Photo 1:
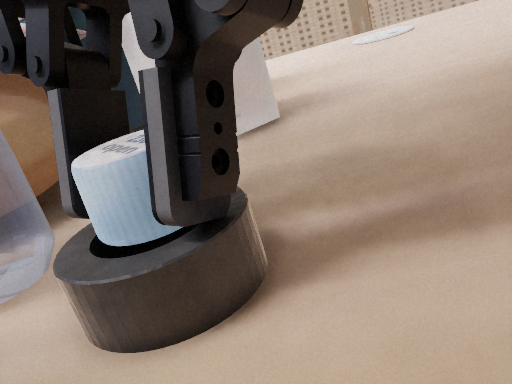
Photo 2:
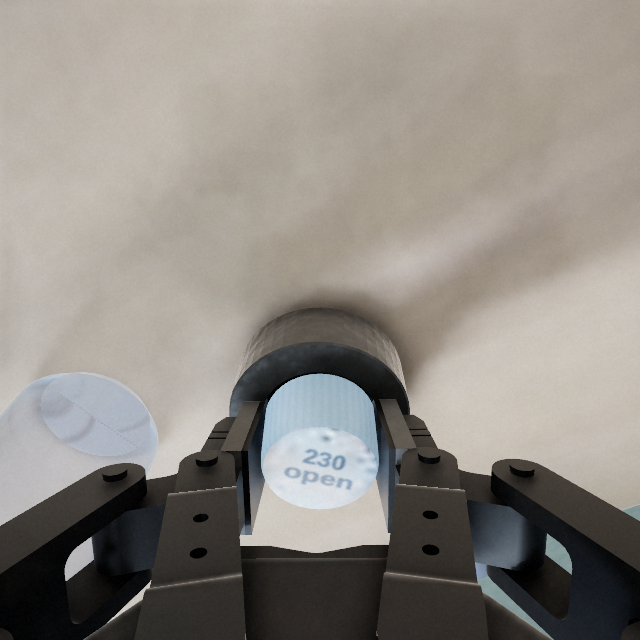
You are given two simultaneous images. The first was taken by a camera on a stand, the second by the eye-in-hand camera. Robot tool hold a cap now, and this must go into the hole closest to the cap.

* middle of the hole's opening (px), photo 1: [151, 223]
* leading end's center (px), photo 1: [156, 216]
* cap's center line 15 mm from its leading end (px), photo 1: [137, 168]
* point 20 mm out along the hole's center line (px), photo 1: [125, 159]
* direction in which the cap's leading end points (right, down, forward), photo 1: [0.27, 0.89, 0.36]
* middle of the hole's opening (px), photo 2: [319, 419]
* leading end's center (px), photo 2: [320, 416]
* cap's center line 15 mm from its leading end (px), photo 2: [319, 451]
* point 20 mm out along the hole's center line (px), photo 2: [318, 466]
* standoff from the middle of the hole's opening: 0.1 cm
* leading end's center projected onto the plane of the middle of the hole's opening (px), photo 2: [320, 413]
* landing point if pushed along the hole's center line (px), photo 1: [157, 219]
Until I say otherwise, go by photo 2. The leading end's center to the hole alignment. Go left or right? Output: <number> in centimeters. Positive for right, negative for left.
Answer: 0.0
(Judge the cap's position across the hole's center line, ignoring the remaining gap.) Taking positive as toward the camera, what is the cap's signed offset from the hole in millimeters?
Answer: +2 mm
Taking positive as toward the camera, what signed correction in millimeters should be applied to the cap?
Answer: -2 mm
